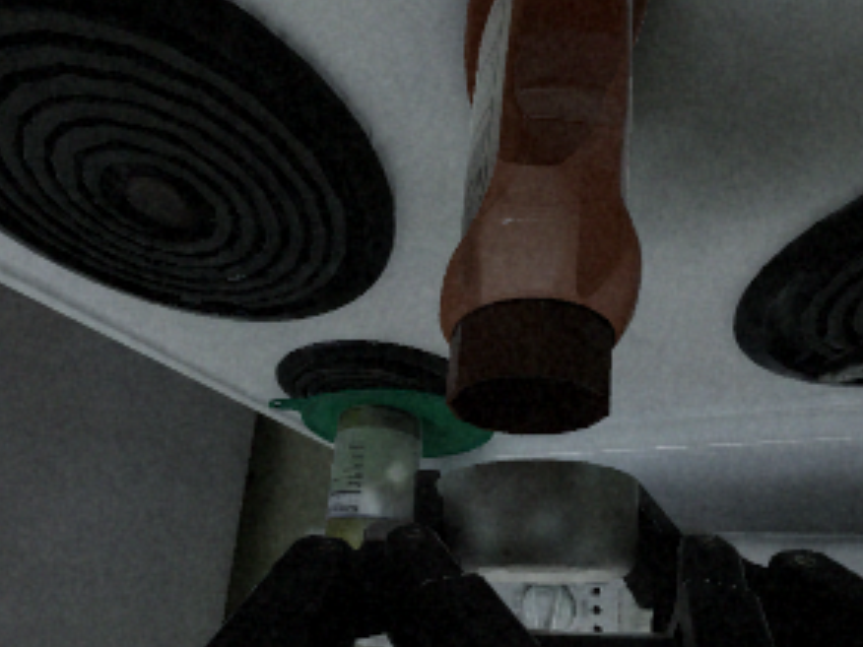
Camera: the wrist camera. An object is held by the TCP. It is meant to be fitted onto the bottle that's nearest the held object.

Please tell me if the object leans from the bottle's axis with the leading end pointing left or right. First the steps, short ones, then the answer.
Leading end at [533, 488]
20 mm back along its center line: [533, 560]
If it were straight, that would be at [528, 560]
The difference has a component of 4.6 px right
At about 3.81 px/mm, that's 4.6 / 3.81 = 1.2 mm
Its tail end leans asin(1.2 / 20) = 3° that way, so its leading end points left
Answer: left

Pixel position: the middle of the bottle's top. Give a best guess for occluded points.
[526, 409]

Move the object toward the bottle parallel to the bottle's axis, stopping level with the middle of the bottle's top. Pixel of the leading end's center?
[538, 403]
